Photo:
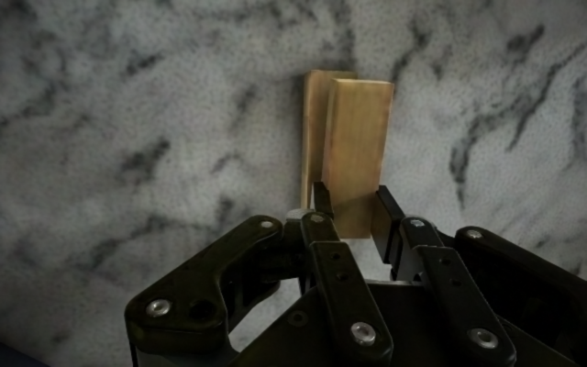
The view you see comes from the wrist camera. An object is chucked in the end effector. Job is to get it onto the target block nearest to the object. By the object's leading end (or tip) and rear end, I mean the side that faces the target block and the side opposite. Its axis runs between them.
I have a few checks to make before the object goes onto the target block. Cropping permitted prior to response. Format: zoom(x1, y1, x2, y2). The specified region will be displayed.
zoom(140, 0, 470, 330)
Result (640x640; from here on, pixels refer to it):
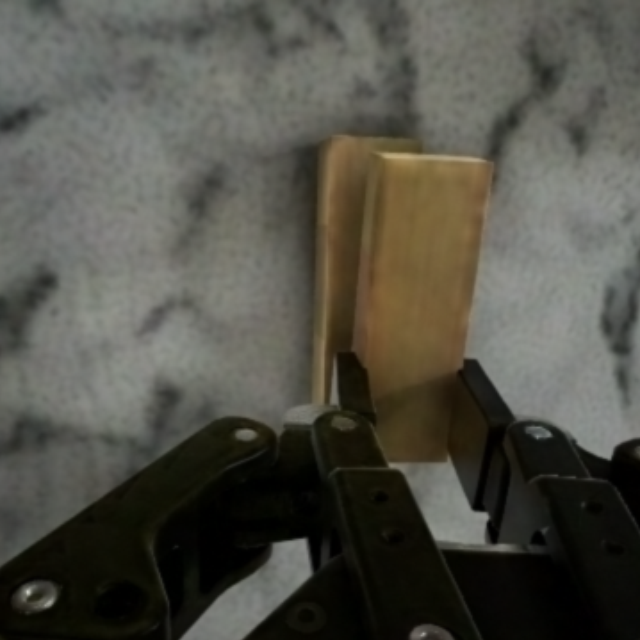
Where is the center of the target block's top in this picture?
[372, 285]
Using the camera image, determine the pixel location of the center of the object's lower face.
[402, 306]
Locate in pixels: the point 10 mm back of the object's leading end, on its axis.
[413, 319]
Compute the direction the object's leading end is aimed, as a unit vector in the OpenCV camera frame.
[-0.10, -0.37, 0.92]
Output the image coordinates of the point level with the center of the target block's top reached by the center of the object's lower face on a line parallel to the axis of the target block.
[392, 302]
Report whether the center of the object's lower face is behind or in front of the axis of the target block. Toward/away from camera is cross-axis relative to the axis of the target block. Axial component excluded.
behind
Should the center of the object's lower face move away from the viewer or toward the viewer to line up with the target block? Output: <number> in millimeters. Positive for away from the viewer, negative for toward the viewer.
-6.9
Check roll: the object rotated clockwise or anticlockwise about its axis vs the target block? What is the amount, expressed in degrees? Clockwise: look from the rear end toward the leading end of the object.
1° clockwise
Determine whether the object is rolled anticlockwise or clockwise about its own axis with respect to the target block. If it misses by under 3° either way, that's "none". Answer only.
none
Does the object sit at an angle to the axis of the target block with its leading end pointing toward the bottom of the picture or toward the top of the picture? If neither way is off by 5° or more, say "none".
up
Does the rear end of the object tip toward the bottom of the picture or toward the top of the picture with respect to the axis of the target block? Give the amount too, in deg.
10° down
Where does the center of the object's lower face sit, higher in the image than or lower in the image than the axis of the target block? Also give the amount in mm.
2.2 mm lower
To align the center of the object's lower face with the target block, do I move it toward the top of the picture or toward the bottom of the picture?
up
